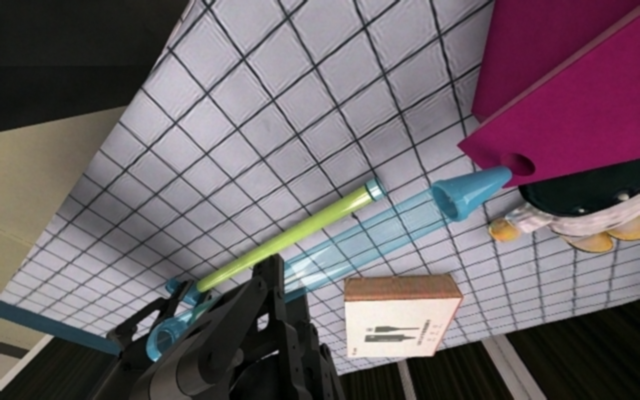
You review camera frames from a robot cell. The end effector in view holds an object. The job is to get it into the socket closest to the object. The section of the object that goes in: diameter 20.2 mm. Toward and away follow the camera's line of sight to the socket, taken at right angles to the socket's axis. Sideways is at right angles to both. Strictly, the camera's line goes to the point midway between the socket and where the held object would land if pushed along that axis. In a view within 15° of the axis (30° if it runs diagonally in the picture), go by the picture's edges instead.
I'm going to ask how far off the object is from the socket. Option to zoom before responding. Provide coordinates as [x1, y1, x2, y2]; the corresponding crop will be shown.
[400, 110, 580, 290]
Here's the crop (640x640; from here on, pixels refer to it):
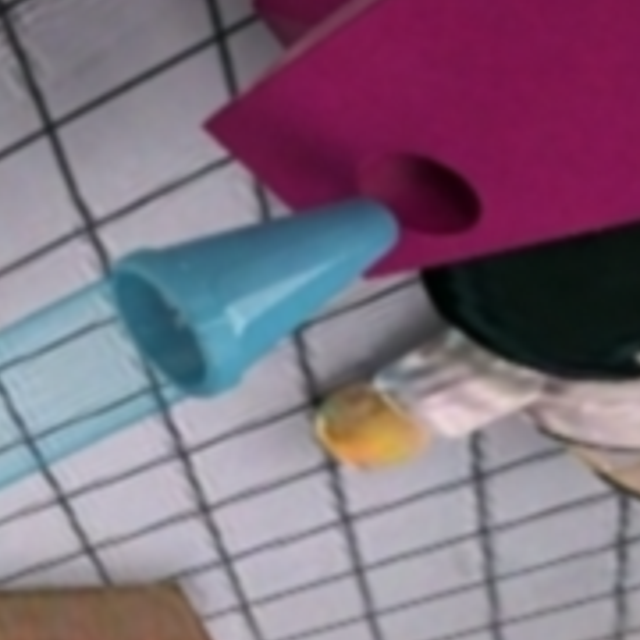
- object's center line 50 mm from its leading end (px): x=139, y=338
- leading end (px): x=375, y=221
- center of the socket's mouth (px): x=415, y=194
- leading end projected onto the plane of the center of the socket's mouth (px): x=399, y=200
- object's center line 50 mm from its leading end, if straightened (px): x=182, y=385
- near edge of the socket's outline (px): x=448, y=166
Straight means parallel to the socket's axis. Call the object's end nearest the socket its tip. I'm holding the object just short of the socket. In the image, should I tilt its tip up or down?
Up
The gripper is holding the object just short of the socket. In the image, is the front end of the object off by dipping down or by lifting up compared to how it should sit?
down
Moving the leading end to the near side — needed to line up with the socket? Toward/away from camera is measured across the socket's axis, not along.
yes
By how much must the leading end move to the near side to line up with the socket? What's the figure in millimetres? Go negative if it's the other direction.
3.7
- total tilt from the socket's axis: 14 degrees
